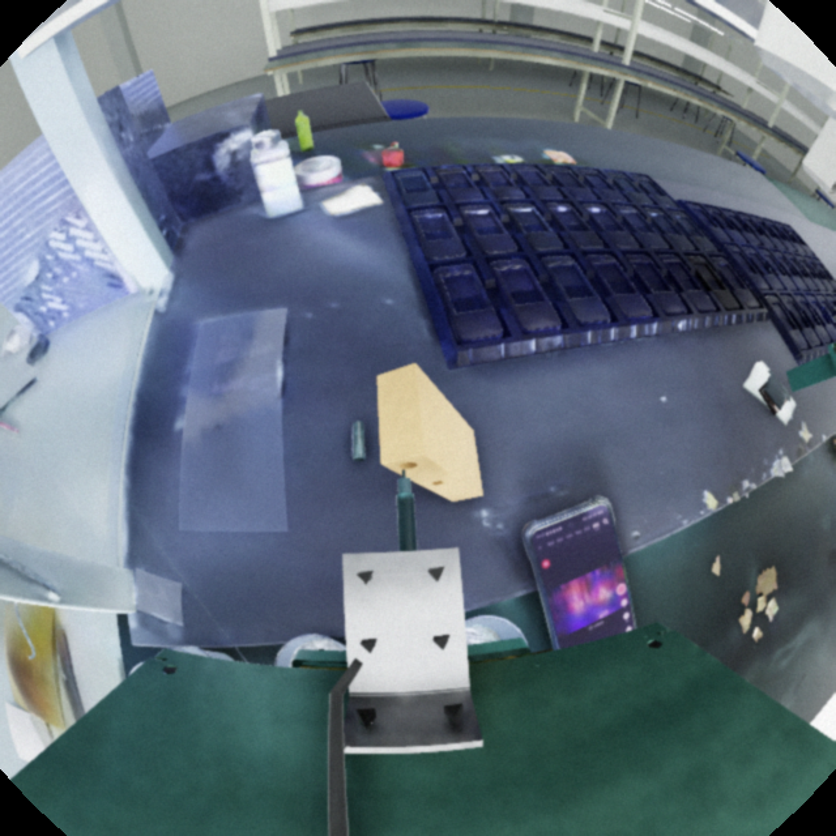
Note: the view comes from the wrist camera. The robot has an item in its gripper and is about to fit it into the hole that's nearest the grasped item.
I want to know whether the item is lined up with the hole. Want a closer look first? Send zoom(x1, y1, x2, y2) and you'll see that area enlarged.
zoom(350, 410, 490, 550)
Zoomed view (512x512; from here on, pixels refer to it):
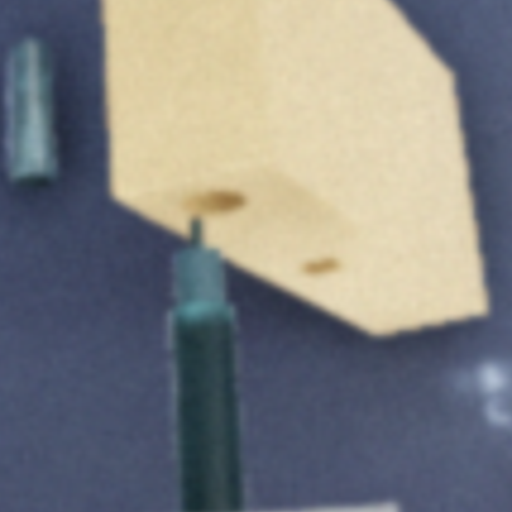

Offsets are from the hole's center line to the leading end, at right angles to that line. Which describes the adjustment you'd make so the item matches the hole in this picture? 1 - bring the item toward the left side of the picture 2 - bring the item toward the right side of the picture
2

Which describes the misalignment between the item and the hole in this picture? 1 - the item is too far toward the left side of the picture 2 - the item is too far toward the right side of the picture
1
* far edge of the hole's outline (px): [213, 214]
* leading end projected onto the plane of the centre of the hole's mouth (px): [194, 198]
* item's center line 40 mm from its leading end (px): [211, 492]

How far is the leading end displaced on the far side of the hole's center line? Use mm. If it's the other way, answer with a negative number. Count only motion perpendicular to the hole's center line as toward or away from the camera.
-3.0
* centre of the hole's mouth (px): [212, 203]
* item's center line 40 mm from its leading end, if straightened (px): [217, 491]
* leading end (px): [195, 216]
